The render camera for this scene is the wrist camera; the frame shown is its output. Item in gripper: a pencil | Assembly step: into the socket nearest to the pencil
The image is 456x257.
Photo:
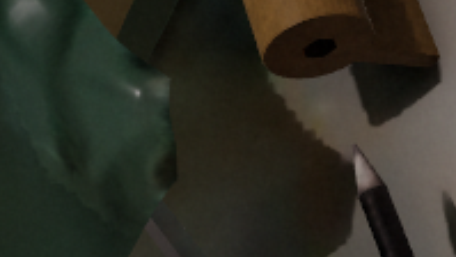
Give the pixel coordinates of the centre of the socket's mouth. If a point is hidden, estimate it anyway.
[319, 48]

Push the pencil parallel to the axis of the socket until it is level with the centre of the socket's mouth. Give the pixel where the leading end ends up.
[319, 44]

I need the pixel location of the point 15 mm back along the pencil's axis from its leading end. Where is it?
[376, 203]

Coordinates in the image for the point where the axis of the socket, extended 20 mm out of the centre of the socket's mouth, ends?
[345, 122]

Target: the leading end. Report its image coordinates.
[353, 144]

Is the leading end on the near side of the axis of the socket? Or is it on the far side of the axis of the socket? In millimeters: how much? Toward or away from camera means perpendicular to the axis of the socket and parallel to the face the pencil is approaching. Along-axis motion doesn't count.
1.5 mm to the near side

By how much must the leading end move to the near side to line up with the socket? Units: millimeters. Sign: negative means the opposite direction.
-1.5

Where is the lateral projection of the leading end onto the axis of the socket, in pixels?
[353, 147]

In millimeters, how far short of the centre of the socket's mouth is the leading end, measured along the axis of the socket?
26.4 mm
